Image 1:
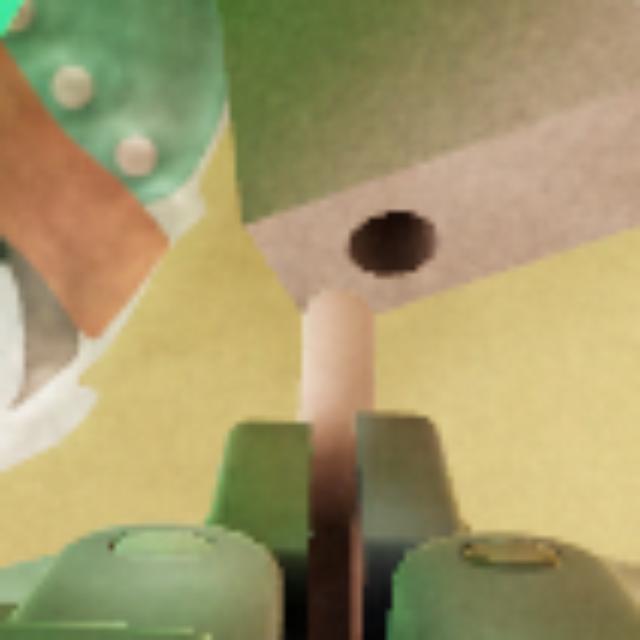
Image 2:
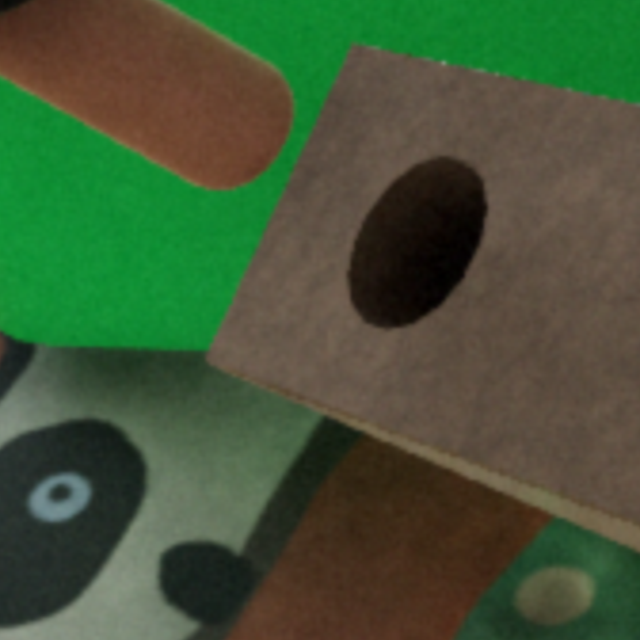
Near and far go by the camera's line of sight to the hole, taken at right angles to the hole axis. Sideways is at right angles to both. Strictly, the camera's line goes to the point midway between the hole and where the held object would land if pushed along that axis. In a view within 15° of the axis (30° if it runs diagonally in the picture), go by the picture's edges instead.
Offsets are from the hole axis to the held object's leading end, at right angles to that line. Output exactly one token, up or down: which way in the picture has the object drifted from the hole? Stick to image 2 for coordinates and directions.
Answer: up

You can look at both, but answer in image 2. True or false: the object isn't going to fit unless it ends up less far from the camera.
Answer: True

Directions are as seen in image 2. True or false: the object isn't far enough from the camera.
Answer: False

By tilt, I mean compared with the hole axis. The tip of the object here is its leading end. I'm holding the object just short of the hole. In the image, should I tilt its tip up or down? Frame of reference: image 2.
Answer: Up

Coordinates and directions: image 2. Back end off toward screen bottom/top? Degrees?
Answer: Toward screen top, 4°

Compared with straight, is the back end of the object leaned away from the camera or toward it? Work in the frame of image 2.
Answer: Away from the camera

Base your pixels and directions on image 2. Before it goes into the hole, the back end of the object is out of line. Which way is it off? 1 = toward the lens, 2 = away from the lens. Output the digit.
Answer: 2

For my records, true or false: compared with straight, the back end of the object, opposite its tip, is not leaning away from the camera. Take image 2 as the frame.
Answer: False
